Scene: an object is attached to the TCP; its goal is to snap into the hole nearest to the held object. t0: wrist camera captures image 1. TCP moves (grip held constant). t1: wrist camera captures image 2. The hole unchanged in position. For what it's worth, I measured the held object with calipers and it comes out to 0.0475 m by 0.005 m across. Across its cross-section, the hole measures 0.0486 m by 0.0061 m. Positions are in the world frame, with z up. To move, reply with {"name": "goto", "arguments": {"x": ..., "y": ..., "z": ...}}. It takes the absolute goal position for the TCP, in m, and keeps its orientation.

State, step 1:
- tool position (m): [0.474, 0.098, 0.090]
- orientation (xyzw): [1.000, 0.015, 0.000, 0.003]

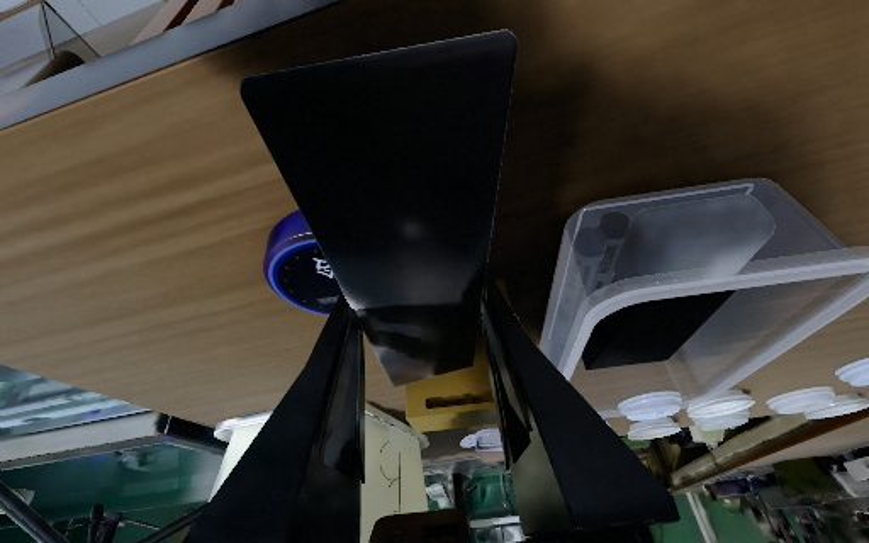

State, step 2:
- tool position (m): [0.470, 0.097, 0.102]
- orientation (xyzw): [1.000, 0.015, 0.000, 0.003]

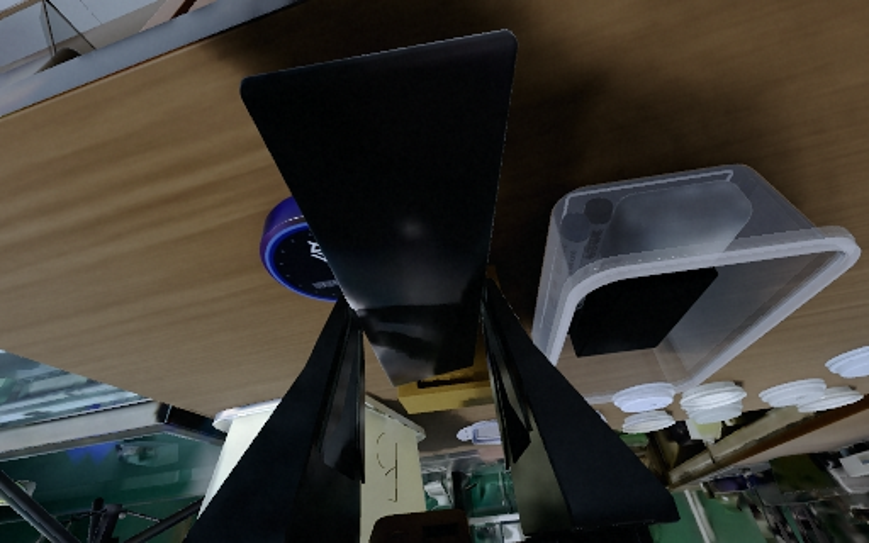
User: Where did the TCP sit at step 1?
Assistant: [0.474, 0.098, 0.090]

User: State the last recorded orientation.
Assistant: [1.000, 0.015, 0.000, 0.003]
